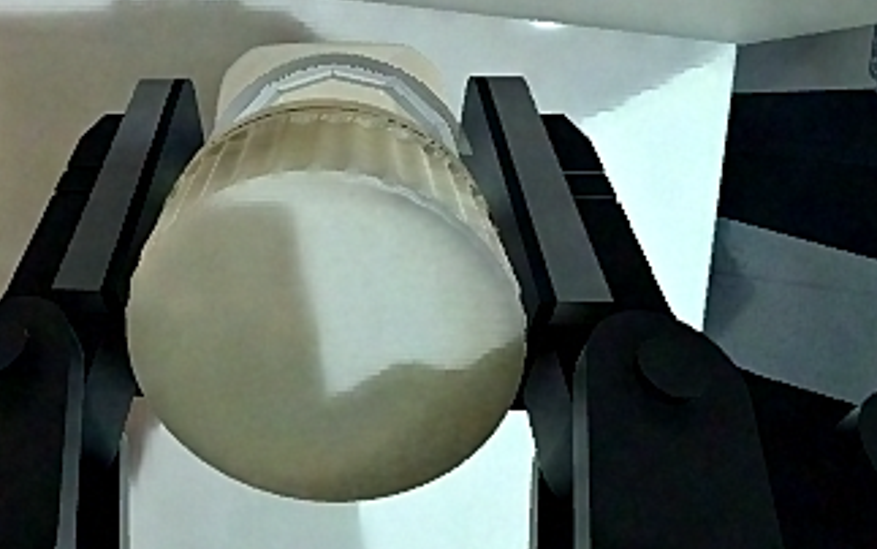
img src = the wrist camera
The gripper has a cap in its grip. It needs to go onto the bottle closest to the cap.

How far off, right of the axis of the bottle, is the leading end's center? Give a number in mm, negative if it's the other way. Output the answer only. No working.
-2
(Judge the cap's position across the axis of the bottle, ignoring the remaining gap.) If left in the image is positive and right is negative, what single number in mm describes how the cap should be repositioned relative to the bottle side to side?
-2 mm
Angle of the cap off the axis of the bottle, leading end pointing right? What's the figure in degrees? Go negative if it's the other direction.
+1
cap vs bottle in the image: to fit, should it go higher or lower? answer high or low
high
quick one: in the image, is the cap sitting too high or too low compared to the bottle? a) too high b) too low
b
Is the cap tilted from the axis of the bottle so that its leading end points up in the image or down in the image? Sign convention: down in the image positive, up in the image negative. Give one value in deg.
-18
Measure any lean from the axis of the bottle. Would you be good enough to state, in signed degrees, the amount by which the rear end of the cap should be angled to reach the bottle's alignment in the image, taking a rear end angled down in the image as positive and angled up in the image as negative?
-18°
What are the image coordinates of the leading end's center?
(325, 252)
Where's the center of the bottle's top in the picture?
(337, 192)
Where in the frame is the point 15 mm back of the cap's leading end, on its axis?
(322, 328)
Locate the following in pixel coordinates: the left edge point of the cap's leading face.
(166, 247)
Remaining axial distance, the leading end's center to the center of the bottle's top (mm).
Unclear when looking along the axis: probably 1 to 12 mm. A look from the side would settle it.
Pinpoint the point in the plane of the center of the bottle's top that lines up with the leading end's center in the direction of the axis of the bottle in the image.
(325, 239)
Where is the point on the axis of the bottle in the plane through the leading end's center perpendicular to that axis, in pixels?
(338, 200)
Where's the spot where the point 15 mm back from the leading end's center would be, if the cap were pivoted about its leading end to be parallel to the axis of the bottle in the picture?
(325, 285)
